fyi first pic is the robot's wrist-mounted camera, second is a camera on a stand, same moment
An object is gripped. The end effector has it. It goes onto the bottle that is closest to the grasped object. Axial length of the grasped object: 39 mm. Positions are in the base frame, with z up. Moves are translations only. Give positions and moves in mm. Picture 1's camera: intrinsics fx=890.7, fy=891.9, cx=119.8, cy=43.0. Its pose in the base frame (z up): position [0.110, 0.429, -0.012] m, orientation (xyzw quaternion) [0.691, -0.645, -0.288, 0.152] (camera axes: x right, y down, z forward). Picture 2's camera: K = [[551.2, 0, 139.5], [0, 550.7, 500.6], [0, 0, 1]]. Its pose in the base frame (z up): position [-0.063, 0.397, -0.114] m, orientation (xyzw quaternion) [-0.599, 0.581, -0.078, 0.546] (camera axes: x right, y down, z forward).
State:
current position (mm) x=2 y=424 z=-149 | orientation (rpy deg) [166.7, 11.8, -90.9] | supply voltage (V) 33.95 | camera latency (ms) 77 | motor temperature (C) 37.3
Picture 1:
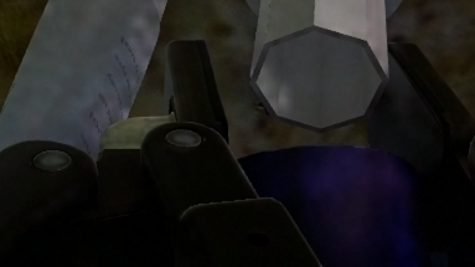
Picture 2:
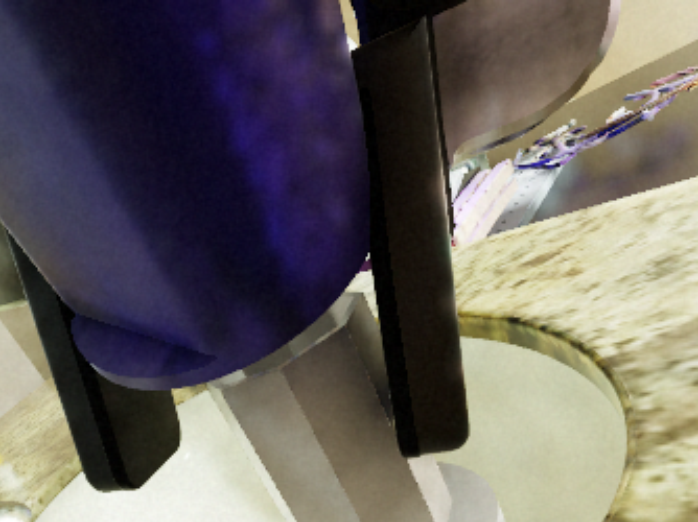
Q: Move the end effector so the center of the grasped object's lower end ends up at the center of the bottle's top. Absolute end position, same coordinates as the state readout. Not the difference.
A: x=13 y=424 z=-163

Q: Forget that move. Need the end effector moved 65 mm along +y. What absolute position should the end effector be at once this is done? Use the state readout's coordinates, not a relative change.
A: x=2 y=489 z=-149

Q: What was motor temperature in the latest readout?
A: 37.3 C
